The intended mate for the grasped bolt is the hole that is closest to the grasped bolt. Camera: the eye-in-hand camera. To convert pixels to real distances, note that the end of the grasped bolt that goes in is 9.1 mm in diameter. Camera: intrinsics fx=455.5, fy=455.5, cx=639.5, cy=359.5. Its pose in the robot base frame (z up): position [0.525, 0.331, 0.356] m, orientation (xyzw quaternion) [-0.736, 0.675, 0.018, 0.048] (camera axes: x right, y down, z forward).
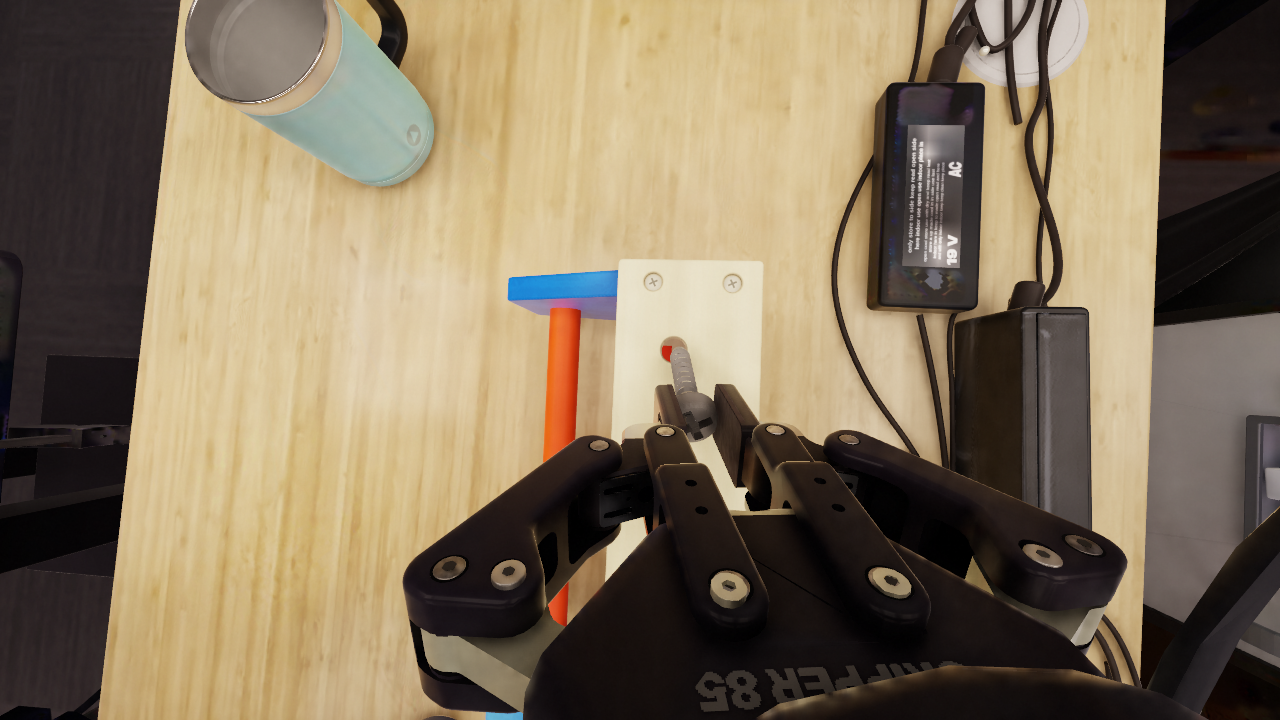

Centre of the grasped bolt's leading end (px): (678, 351)
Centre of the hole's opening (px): (673, 349)
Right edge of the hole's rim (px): (686, 349)
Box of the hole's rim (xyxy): [660, 336, 686, 362]
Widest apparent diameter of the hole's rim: 26 px
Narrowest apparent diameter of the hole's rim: 25 px
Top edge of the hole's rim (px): (673, 336)
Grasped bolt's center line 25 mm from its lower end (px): (685, 384)
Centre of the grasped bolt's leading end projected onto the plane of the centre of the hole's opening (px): (679, 352)

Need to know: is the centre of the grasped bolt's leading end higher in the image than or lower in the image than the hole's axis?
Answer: Lower

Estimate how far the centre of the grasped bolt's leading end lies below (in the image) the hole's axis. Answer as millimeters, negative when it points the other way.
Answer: 1.3

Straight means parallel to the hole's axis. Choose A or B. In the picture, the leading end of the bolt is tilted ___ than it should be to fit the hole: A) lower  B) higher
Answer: B

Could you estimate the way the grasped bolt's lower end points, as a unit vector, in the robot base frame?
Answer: [0.59, 0.16, -0.79]

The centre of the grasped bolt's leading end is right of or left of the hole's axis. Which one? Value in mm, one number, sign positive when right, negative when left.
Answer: 2.5

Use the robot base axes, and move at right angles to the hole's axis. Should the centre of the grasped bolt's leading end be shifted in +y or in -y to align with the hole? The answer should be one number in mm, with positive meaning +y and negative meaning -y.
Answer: 2.6

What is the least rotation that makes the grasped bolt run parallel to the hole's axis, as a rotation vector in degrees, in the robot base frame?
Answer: [-10, 36, 0]
